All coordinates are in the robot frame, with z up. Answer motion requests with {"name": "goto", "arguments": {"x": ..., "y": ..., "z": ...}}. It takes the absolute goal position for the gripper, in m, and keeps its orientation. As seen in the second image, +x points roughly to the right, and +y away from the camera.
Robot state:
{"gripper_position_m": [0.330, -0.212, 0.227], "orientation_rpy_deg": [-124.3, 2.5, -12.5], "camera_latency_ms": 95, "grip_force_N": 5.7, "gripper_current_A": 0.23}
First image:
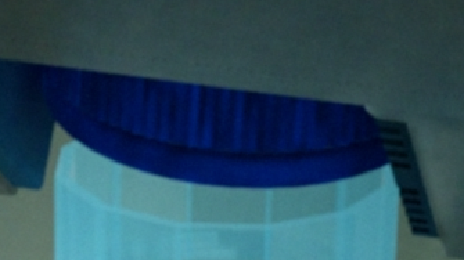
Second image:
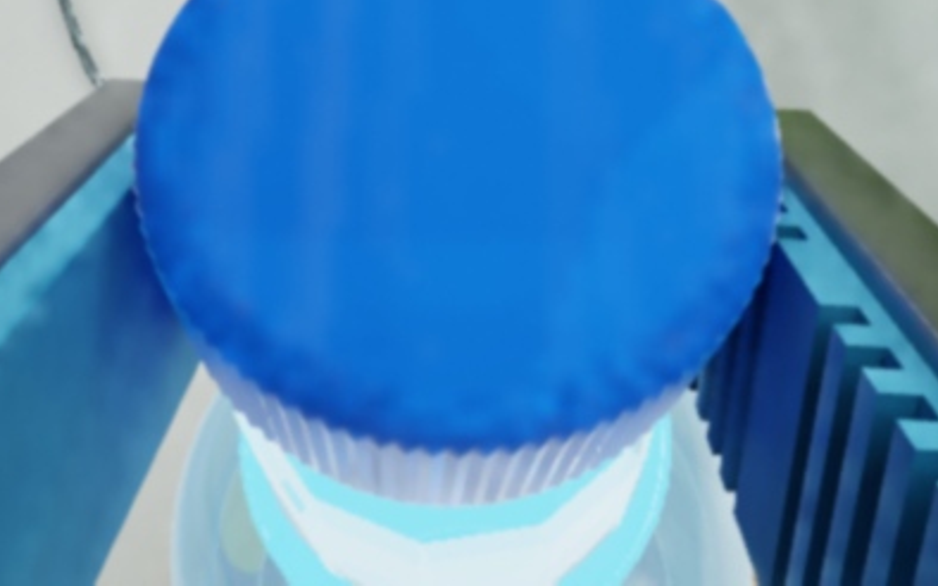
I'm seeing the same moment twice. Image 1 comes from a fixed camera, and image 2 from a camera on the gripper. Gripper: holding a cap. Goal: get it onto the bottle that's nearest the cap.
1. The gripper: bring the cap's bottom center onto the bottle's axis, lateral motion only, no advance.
{"name": "goto", "arguments": {"x": 0.329, "y": -0.217, "z": 0.227}}
